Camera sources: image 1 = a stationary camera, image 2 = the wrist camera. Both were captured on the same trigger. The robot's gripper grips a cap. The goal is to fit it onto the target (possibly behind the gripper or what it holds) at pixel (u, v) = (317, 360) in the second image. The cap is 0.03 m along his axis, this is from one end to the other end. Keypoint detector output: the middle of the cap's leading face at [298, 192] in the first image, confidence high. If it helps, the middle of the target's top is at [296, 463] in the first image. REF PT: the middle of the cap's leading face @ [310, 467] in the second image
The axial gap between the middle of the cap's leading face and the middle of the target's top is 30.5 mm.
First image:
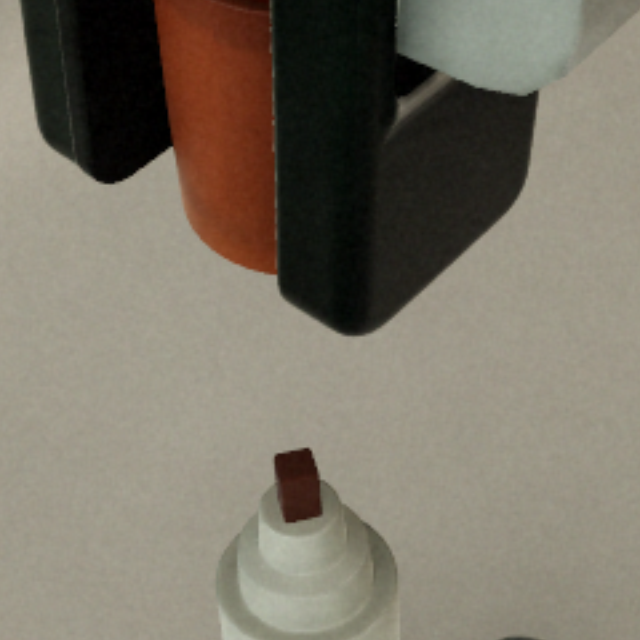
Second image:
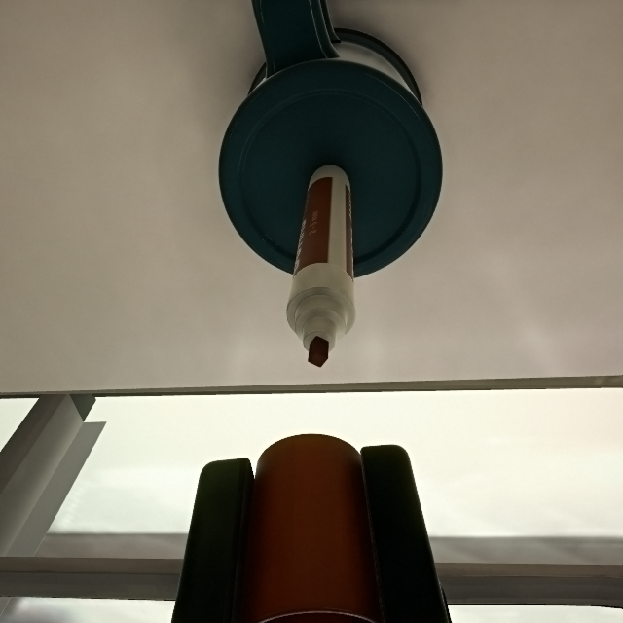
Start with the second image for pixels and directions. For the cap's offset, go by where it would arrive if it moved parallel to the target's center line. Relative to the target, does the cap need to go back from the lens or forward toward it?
Back from the lens, 2.7 mm.
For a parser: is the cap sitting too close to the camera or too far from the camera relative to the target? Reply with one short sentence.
It is too close to the camera.
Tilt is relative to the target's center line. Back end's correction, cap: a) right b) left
b
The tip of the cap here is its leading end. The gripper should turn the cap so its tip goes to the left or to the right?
So the tip goes to the right.
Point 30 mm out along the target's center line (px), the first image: [273, 214]
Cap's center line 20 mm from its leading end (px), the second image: [313, 594]
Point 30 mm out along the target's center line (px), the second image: [310, 474]
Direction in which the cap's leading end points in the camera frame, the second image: [-0.02, -0.59, 0.81]
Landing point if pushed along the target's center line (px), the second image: [318, 351]
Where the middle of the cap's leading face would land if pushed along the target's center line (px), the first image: [317, 447]
